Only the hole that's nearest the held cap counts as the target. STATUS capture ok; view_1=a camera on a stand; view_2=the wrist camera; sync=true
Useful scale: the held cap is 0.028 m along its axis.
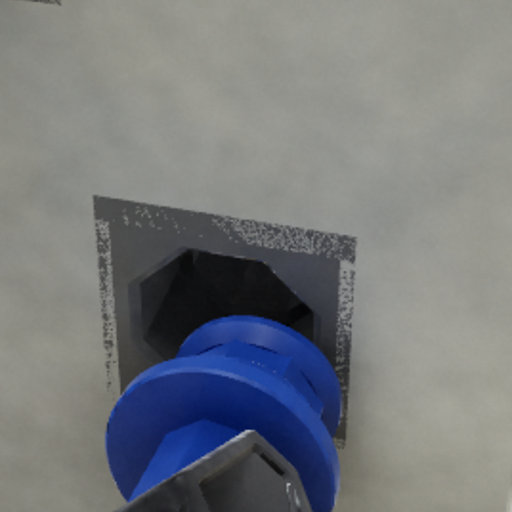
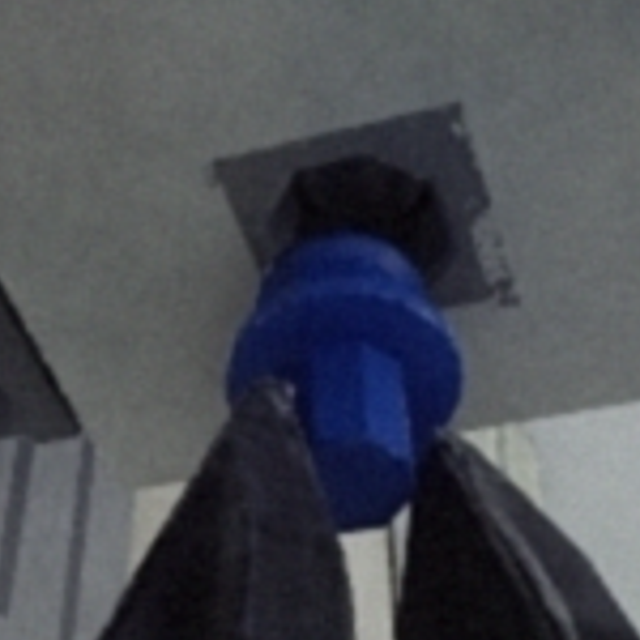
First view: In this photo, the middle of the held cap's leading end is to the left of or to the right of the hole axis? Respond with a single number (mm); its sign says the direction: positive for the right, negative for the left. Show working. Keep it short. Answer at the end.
Leading end at (262, 379), hole at (223, 332)
Gap along the axis ≈ 2.5 mm
Pushed straight in, it lands at (268, 364)
Its miss has a component of 54.0 px to the right
Scale that way ≈ 9.56 px/mm
Offset = 54.0 / 9.56 = 5.6 mm
Answer: +5.6
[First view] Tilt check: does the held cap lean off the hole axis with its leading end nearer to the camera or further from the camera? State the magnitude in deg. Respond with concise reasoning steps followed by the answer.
If it were straight, the held cap would be seen about 44° from end-on
It's seen about 39° from end-on
Its back end leans 44 - 39 = 5° nearer to the camera, so its leading end points further from the camera
Answer: 5° further
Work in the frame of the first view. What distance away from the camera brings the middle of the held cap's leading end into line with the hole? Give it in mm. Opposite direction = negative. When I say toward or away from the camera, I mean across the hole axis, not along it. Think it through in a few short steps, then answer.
The first view: leading end at (262, 379), hole at (223, 332)
The second view: leading end at (339, 291), hole at (356, 236)
Let g be the gap along the axis, d the offset away from the first view's camera, and s the offset to the right in the first view
s ≈ 5.6 mm
In the first view it looks 2.8 mm out along the axis: 0.68 g + 0.73 d - 0.02 s = 2.8
In the second view it looks -1.4 mm across the axis (right is positive): -1.0 d + 0.06 s = -1.4
Solving: g = 2.4 mm, d = 1.7 mm
Answer: -1.7
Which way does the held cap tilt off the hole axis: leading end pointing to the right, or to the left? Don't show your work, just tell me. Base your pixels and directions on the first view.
right
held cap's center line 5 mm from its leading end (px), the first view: (248, 407)
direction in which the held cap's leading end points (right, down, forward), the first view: [0.30, -0.47, 0.83]
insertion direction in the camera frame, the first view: [0.28, -0.56, 0.78]
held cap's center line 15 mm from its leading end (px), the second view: (344, 385)
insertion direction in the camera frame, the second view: [0.06, -0.48, 0.88]
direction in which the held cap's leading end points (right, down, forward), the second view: [-0.04, -0.43, 0.90]
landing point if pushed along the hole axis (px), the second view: (340, 276)
